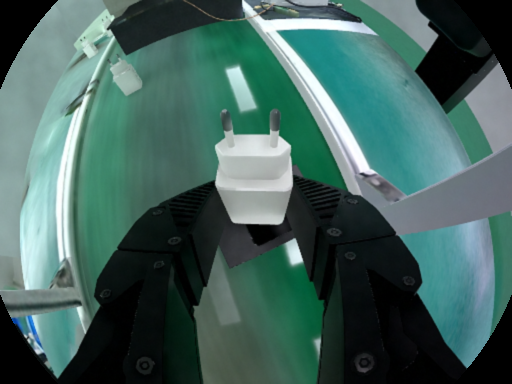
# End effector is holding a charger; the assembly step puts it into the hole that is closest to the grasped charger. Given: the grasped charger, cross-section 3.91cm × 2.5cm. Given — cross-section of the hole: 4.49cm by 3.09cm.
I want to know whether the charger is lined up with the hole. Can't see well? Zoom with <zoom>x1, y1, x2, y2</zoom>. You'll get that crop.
<zoom>150, 50, 380, 280</zoom>
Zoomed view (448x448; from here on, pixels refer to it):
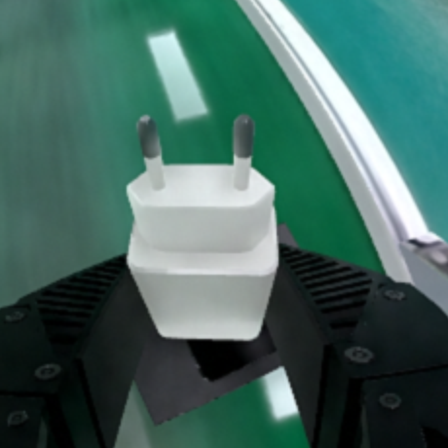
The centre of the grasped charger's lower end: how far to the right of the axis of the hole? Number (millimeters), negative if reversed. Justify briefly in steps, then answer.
Leading end at (209, 309), hole at (237, 330)
Gap along the axis ≈ 16.8 mm
Pushed straight in, it lands at (210, 316)
Its miss has a component of 27.4 px to the left
Scale that way ≈ 2.33 px/mm
Offset = 27.4 / 2.33 = 11.8 mm
So: -11.8
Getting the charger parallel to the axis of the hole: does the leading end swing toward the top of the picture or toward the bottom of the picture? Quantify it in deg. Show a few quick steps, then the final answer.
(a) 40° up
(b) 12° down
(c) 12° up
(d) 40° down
Leading end at (209, 309)
50 mm back along its center line: (203, 235)
If it were straight, that would be at (206, 273)
The difference has a component of 39.0 px toward the top of the picture
At about 3.61 px/mm, that's 39.0 / 3.61 = 10.8 mm
Its tail end leans asin(10.8 / 50) = 12° that way, so its leading end points toward the bottom of the picture
So: c
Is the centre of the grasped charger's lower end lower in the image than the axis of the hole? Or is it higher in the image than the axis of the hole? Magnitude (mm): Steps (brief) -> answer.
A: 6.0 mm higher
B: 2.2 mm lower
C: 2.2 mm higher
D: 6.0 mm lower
Leading end at (209, 309), hole at (237, 330)
Gap along the axis ≈ 16.8 mm
Pushed straight in, it lands at (210, 316)
Its miss has a component of 13.9 px toward the top of the picture
Scale that way ≈ 2.3 px/mm
Offset = 13.9 / 2.3 = 6.0 mm
So: A
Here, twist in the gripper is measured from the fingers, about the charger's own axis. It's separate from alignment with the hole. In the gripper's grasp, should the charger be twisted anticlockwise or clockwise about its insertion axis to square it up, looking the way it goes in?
Anticlockwise
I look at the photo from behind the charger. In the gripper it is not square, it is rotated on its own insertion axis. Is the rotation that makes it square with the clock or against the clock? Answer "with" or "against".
against
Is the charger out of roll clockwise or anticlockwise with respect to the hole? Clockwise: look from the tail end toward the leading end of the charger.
clockwise
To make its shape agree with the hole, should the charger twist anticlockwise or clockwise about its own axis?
anticlockwise
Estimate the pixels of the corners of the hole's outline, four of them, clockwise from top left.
(174, 320), (267, 277), (299, 338), (205, 385)
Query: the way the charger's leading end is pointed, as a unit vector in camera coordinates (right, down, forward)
[0.04, 0.47, 0.88]
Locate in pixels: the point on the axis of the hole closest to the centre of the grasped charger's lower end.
(240, 324)
